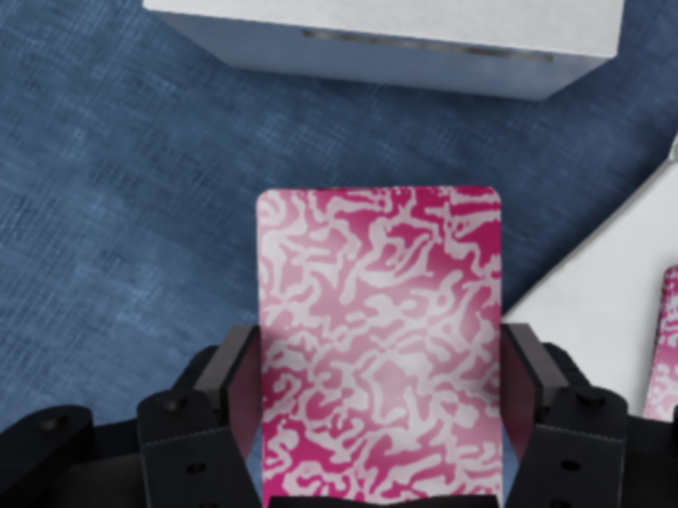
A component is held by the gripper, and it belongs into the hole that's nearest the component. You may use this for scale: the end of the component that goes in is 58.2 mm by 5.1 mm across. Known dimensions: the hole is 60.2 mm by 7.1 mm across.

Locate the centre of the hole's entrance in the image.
(427, 46)
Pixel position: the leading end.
(378, 186)
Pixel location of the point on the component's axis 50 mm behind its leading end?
(380, 393)
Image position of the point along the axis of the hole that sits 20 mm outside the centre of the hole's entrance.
(417, 131)
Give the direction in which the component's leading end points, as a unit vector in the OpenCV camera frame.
[-0.01, -1.00, -0.06]
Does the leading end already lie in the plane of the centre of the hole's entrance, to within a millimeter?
no
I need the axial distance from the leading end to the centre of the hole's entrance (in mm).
34.1 mm
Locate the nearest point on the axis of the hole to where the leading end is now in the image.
(410, 190)
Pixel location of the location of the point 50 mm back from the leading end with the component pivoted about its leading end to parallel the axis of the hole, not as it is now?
(355, 391)
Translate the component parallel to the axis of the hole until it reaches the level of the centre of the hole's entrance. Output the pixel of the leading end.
(395, 42)
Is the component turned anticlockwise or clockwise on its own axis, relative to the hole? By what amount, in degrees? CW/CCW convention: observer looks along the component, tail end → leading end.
clockwise, 3°
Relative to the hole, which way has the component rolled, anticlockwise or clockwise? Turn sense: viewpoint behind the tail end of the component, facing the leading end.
clockwise
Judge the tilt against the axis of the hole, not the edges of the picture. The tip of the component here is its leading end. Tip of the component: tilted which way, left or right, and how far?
7° to the left
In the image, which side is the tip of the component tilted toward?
Left
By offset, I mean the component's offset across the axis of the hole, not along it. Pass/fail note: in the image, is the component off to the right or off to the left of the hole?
Off to the left
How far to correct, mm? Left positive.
-7.7 mm
